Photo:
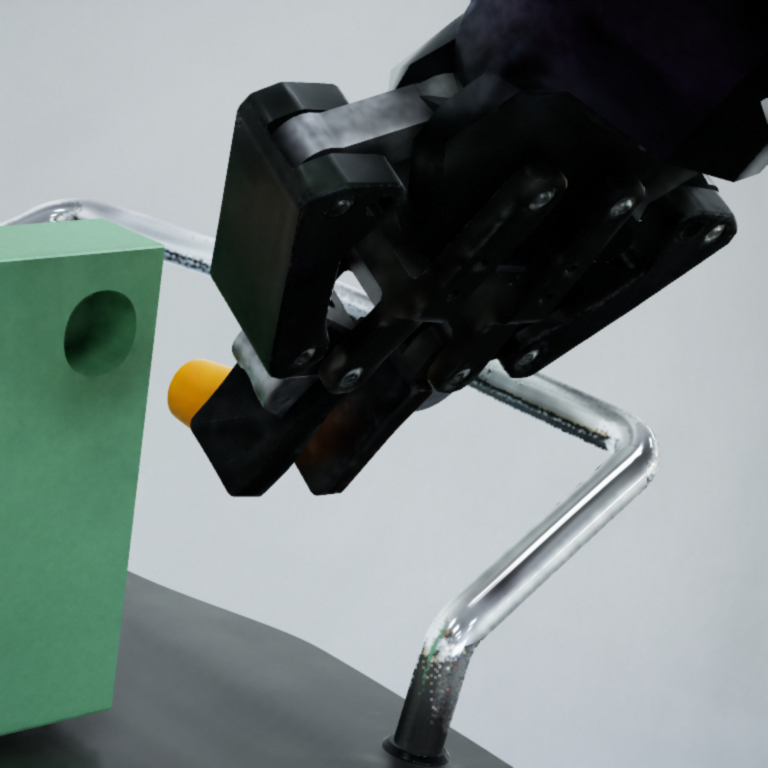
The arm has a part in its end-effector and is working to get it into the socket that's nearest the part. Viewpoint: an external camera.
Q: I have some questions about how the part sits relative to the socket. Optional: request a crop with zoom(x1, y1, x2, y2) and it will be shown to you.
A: zoom(0, 250, 250, 500)
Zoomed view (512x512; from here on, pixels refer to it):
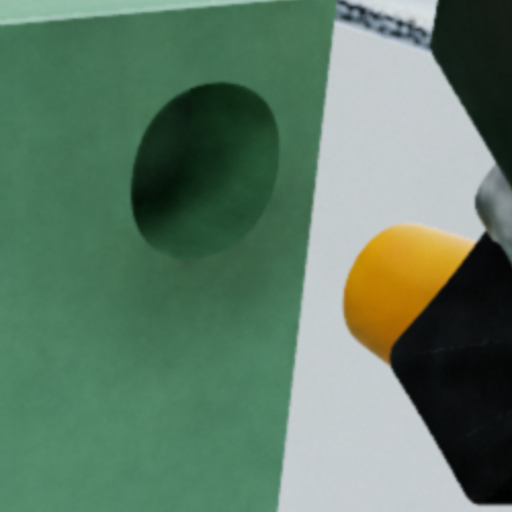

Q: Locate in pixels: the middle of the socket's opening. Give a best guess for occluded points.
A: (206, 170)

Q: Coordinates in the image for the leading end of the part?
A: (392, 285)

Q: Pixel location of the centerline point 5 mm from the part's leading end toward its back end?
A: (422, 300)

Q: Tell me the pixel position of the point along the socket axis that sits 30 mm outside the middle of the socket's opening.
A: (372, 250)

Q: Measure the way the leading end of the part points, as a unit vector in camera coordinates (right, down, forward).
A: [-0.69, -0.32, 0.65]

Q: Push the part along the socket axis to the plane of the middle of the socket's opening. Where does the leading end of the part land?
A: (229, 205)

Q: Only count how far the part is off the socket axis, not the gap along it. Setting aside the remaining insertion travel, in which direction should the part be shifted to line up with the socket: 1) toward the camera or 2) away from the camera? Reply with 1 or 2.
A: 1

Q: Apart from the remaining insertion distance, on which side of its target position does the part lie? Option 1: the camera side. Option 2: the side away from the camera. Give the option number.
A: 2

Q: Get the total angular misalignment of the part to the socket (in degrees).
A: 1.6
